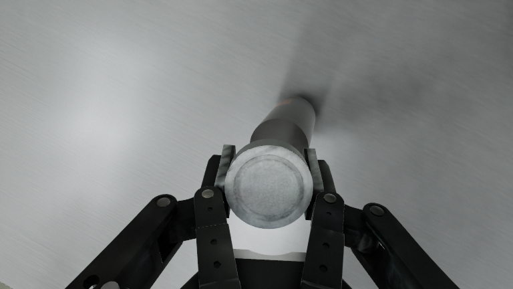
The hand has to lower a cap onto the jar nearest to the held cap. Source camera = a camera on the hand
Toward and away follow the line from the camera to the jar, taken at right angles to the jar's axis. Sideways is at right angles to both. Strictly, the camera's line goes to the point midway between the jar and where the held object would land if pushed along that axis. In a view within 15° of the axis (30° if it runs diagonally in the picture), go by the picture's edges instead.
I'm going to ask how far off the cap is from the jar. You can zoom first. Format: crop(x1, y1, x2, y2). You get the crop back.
crop(200, 60, 390, 250)
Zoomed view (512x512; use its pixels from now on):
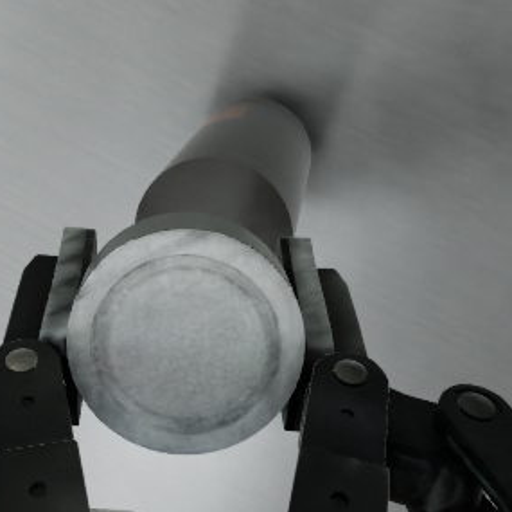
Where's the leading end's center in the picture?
(184, 319)
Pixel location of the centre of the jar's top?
(212, 235)
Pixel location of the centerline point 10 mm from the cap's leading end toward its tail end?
(185, 340)
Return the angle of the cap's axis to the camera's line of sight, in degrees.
20.7
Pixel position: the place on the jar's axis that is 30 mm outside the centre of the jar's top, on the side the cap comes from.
(189, 280)
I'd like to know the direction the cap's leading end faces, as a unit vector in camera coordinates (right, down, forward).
[0.03, -0.25, 0.97]
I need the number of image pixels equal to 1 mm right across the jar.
4.0
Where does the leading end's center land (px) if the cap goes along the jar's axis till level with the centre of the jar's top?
(229, 223)
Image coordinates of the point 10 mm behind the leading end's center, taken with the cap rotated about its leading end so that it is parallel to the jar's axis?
(173, 344)
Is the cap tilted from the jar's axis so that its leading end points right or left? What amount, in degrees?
8.6° left
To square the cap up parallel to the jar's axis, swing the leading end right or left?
right
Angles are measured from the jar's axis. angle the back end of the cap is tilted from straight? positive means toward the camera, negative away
+8.7°
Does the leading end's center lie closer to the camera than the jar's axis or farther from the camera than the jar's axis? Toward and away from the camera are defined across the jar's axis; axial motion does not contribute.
closer
